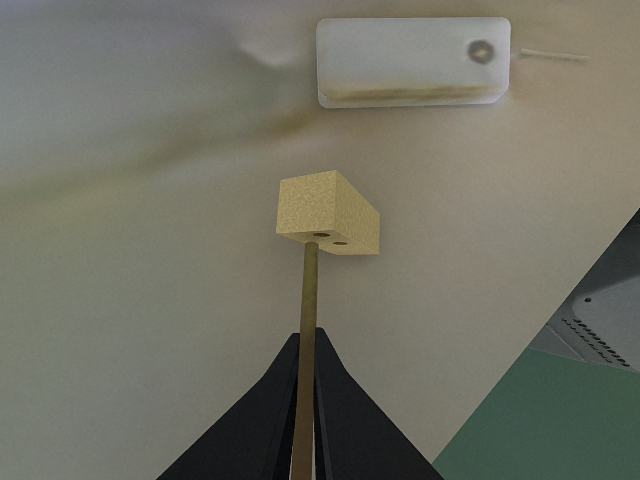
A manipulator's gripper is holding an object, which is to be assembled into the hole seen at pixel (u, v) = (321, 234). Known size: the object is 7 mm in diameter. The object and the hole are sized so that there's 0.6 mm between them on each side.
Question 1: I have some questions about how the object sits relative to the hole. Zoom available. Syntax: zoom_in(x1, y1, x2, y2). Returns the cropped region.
zoom_in(270, 220, 370, 320)
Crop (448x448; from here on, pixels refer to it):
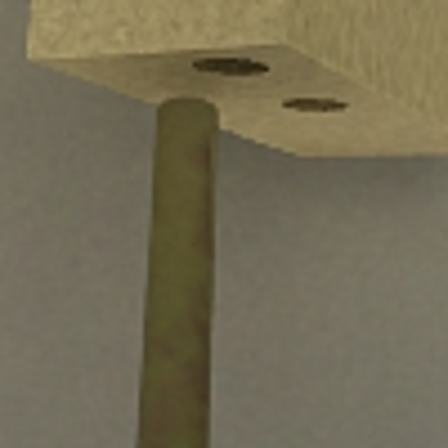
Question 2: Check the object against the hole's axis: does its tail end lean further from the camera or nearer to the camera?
nearer
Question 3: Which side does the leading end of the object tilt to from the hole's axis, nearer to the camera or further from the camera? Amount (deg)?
further, 18.6°
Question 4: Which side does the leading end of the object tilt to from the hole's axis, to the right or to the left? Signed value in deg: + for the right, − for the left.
-1.1
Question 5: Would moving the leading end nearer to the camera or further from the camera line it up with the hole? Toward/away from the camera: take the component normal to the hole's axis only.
nearer
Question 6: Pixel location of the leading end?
(187, 110)
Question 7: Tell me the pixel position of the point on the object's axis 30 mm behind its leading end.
(175, 376)
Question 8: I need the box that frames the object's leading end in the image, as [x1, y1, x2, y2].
[156, 95, 219, 125]
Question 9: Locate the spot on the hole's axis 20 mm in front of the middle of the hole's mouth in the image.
(220, 259)
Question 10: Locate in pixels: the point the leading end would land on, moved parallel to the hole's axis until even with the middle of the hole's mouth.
(189, 80)
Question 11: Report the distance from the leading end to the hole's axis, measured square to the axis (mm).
10 mm
